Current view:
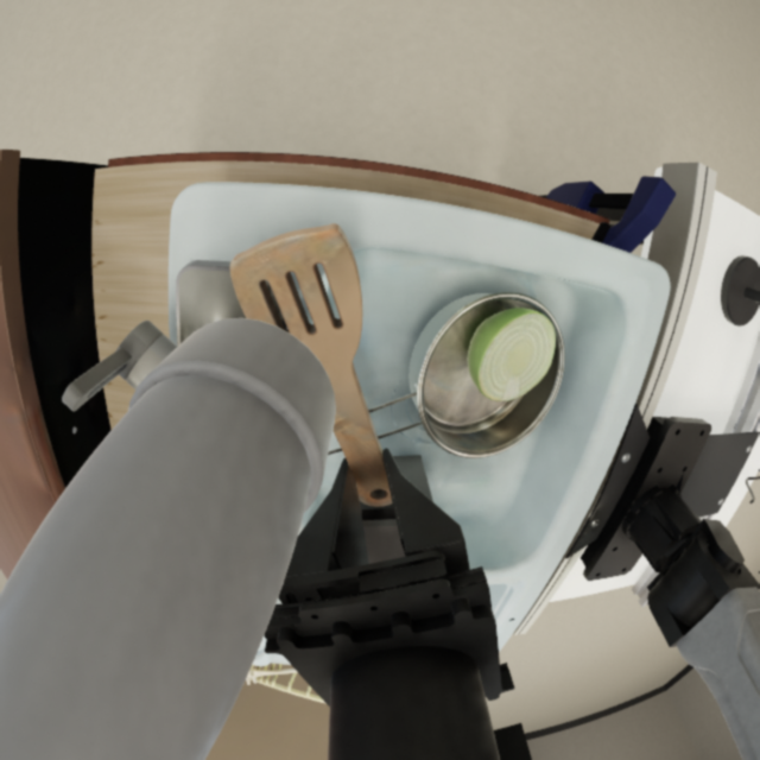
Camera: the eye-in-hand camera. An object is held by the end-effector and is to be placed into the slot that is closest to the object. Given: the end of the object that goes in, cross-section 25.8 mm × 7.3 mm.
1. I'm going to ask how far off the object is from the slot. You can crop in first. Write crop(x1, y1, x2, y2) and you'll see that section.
crop(280, 350, 470, 540)
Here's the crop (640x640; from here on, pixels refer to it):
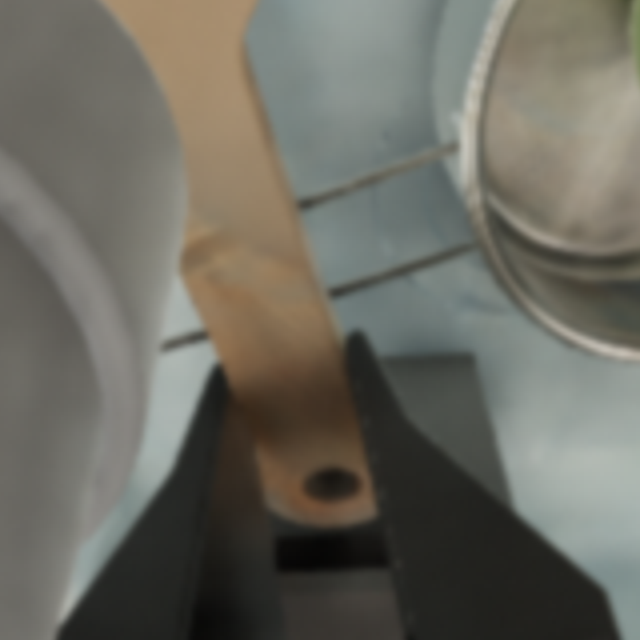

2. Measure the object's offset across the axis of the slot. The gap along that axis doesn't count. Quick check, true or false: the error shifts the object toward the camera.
False

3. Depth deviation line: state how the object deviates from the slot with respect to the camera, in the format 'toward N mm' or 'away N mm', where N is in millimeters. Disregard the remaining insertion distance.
away 5 mm

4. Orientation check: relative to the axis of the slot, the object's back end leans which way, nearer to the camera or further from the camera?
nearer

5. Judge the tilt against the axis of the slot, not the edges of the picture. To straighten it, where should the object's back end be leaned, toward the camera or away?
It should be leaned away from the camera.

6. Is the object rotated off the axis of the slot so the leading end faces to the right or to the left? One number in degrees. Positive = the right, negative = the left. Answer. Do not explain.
13

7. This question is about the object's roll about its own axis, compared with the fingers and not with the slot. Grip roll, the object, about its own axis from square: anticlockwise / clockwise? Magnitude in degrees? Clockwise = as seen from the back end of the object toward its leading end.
3 degrees clockwise

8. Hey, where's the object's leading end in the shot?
(349, 508)

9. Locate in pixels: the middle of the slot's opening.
(354, 551)

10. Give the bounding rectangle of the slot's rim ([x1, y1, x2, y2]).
[273, 529, 437, 572]

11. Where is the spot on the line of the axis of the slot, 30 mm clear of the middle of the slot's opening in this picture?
(356, 415)

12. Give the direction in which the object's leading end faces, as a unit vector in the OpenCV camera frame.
[0.22, 0.75, 0.62]

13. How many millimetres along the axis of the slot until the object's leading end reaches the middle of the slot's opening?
6 mm

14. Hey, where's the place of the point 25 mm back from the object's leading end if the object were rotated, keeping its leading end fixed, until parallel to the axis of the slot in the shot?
(350, 394)

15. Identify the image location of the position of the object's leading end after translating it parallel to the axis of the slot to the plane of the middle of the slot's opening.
(348, 533)

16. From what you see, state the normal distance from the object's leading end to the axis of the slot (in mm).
5
